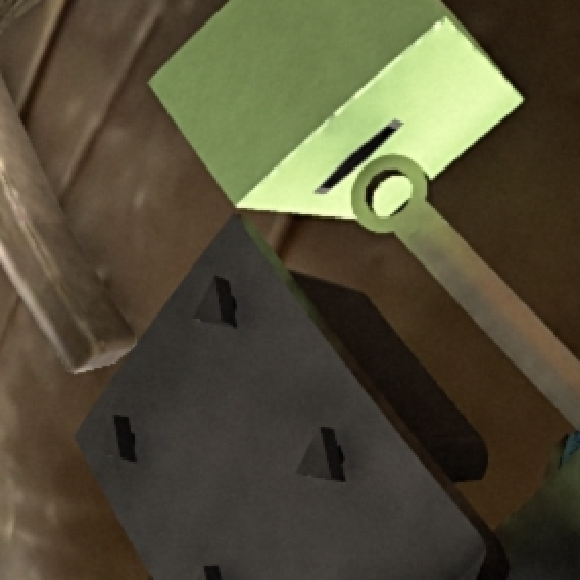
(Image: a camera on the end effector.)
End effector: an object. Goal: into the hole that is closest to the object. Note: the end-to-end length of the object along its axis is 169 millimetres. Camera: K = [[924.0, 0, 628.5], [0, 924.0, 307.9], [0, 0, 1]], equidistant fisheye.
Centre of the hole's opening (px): [358, 157]
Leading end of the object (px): [368, 170]
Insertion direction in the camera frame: [-0.63, -0.77, -0.02]
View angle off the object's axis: 60°
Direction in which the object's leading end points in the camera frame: [-0.69, -0.69, 0.21]
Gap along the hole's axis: 3.5 mm
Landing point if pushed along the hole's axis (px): [358, 157]

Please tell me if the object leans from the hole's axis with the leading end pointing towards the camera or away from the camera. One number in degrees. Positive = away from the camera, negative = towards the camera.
14

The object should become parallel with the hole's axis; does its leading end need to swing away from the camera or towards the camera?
Towards

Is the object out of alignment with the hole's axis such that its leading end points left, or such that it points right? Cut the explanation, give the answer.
Left

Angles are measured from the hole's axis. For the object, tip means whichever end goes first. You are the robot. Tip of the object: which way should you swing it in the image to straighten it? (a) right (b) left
a
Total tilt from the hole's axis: 15°
